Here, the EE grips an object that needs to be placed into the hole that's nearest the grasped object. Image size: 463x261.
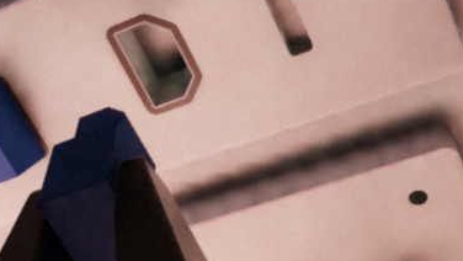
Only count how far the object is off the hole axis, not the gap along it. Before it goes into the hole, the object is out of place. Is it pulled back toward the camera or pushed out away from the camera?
Pushed out
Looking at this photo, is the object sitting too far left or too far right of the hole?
It's sitting too far left.
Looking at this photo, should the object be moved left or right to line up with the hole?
It should be moved right.
